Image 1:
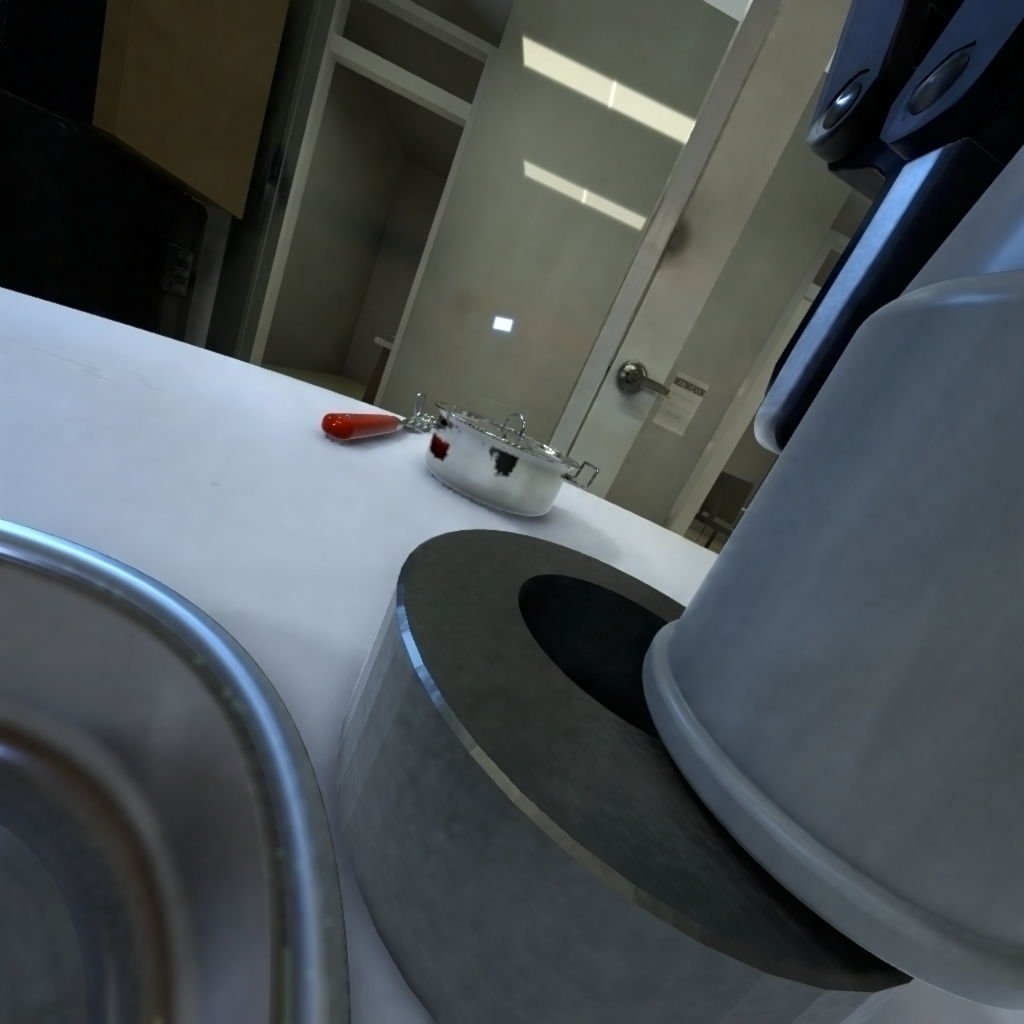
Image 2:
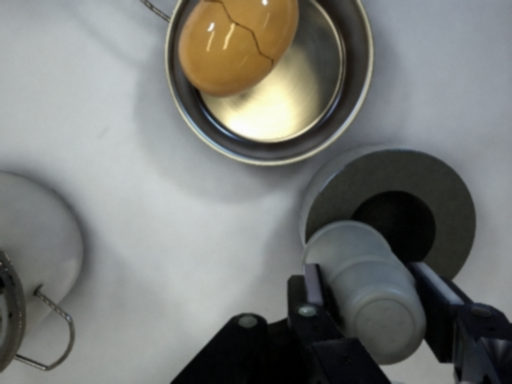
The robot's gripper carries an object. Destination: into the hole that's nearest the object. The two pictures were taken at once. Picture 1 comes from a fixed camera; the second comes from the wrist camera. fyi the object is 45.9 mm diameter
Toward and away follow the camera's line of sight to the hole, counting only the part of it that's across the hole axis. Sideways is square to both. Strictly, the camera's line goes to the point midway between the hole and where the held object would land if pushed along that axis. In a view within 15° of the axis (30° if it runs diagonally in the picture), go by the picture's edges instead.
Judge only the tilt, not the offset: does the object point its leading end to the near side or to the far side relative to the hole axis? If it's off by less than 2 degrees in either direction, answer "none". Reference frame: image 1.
far side
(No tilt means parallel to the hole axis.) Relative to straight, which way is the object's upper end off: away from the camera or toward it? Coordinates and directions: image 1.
Its upper end is off toward the camera.
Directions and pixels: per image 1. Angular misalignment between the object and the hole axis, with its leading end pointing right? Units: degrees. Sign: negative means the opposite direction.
2
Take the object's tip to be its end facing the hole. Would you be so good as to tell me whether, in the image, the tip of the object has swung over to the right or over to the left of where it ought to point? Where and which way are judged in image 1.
It has swung 2° over to the right.
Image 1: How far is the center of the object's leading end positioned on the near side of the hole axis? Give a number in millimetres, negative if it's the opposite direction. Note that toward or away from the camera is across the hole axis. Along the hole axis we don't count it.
5.9
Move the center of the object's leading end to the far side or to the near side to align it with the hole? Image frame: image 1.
far side
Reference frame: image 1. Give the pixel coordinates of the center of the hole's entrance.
(631, 644)
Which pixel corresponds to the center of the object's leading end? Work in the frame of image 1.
(802, 755)
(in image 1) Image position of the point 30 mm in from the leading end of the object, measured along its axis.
(950, 569)
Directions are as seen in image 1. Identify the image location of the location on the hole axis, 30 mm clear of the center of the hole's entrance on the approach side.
(716, 502)
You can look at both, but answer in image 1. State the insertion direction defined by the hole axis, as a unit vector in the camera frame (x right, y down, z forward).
[-0.40, 0.88, 0.25]
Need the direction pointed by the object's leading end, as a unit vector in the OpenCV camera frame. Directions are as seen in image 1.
[-0.28, 0.89, 0.35]
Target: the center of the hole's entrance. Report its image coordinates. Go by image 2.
(390, 234)
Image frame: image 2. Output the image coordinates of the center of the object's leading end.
(346, 263)
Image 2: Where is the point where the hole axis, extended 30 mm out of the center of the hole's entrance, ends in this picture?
(415, 257)
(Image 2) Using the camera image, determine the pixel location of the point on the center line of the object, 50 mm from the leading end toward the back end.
(368, 301)
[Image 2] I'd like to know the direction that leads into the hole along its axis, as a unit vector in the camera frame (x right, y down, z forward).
[-0.01, -0.24, 0.97]
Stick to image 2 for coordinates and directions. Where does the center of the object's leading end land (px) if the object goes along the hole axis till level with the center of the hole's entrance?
(343, 259)
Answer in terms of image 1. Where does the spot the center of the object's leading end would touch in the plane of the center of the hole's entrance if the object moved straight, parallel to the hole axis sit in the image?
(782, 780)
